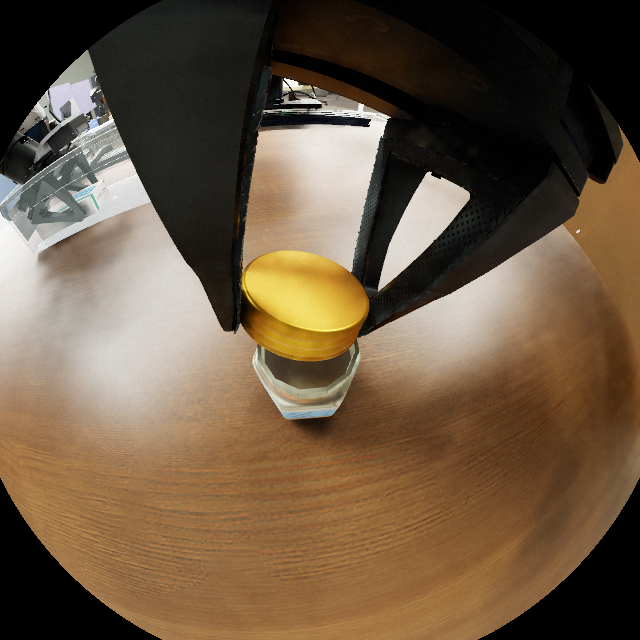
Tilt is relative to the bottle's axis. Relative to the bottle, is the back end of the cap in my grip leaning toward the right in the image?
Yes
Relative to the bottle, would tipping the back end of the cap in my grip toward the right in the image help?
No
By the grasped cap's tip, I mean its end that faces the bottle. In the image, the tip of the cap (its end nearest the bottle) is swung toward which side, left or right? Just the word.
left
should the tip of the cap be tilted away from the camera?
yes
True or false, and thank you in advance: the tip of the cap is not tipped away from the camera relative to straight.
True
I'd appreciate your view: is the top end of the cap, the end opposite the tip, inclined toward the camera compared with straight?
No
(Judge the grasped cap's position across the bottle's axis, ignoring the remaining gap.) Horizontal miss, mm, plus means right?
-2.9 mm
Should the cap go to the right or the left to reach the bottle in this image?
The right
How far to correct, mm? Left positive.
-2.9 mm
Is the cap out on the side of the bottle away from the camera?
Yes
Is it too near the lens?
No
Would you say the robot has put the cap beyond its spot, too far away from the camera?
Yes
